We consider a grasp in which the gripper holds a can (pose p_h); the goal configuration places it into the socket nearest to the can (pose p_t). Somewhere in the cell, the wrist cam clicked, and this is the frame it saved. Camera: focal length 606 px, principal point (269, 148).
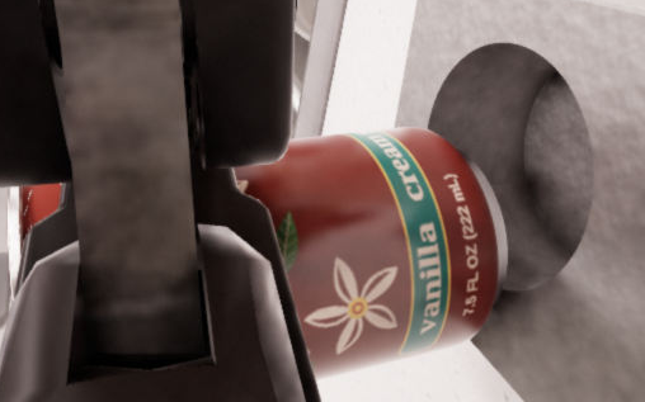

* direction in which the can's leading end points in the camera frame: [0.94, -0.10, 0.31]
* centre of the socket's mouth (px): (493, 166)
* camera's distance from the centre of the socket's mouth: 15.6 cm
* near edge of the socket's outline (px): (591, 151)
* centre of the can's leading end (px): (449, 229)
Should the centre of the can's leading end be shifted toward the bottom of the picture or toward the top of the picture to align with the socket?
up
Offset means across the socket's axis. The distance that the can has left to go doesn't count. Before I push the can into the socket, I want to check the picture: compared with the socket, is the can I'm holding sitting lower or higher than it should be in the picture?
lower
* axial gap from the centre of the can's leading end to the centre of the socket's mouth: 1.7 mm
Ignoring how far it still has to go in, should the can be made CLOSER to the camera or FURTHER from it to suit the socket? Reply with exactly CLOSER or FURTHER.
CLOSER
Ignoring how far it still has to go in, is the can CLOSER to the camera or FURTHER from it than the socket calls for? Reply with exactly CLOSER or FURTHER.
FURTHER
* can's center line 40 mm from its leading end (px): (311, 253)
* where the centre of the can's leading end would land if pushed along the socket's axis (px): (454, 229)
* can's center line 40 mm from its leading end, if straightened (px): (310, 243)
